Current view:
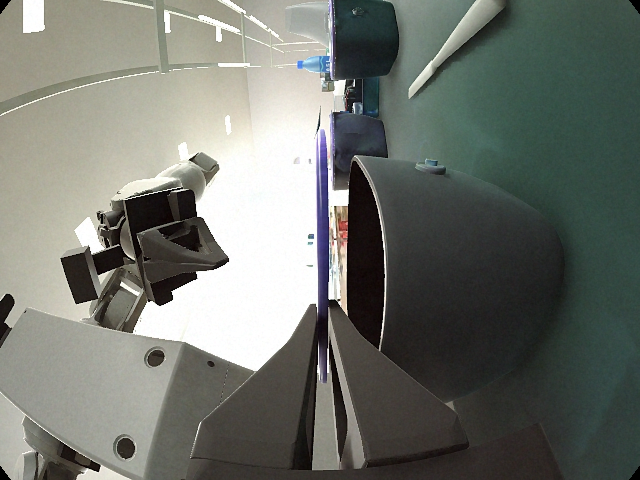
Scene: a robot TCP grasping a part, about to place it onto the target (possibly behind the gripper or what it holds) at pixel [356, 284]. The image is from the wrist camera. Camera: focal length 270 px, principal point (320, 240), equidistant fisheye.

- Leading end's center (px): (325, 248)
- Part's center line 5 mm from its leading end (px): (317, 248)
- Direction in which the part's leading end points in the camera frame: [1.00, -0.01, 0.00]
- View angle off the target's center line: 83°
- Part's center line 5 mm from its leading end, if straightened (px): (317, 248)
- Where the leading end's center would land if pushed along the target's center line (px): (354, 248)

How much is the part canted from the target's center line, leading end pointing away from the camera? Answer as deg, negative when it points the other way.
+1

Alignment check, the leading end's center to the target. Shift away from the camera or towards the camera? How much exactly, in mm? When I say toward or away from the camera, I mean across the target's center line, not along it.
Hard to tell from this view: somewhere between 19 mm towards and 1 mm away. A closer look or another angle would help.
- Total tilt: 1°
